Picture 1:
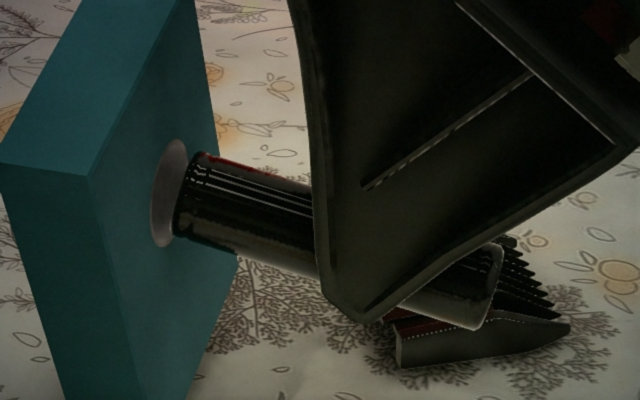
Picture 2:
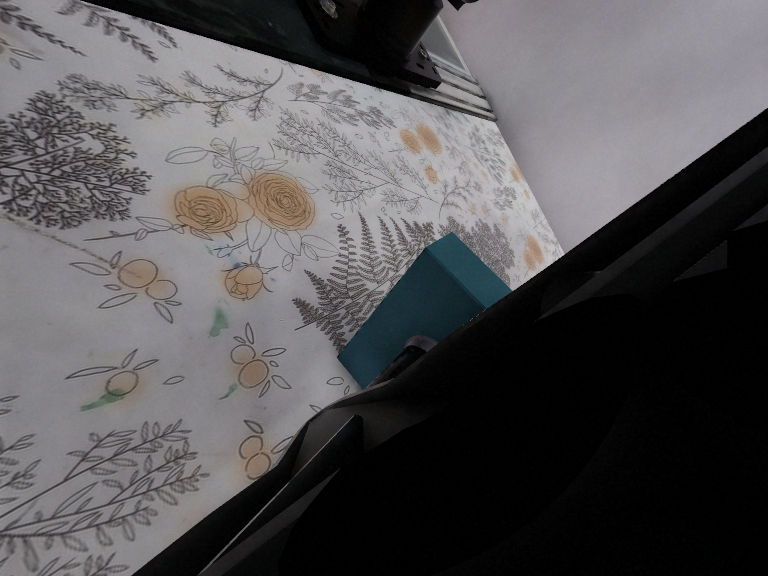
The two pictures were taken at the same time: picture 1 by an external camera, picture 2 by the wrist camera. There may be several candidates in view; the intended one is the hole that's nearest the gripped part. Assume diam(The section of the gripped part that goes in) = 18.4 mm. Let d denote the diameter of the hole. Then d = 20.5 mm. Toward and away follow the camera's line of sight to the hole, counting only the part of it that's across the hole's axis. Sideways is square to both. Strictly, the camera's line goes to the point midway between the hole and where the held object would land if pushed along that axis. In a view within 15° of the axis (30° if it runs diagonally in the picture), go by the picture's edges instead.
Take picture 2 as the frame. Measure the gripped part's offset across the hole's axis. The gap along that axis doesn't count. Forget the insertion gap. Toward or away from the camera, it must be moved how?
Away from the camera
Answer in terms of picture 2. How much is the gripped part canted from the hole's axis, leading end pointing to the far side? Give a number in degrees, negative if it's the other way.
-15
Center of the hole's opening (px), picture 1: (169, 193)
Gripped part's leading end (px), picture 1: (182, 191)
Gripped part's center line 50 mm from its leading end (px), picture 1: (413, 265)
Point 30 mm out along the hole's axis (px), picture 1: (308, 215)
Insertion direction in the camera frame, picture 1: [-0.96, -0.15, 0.23]
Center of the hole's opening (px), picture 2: (428, 361)
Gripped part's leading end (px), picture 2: (425, 362)
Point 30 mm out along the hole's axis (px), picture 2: (380, 416)
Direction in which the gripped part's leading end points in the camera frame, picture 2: [0.68, -0.55, 0.48]
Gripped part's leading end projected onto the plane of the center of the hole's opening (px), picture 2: (430, 357)
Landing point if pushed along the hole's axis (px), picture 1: (167, 189)
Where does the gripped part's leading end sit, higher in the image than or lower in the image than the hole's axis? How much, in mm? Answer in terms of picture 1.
Higher, 0.7 mm
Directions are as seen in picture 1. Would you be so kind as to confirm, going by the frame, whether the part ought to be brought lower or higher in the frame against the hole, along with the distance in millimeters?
Lower, 0.7 mm
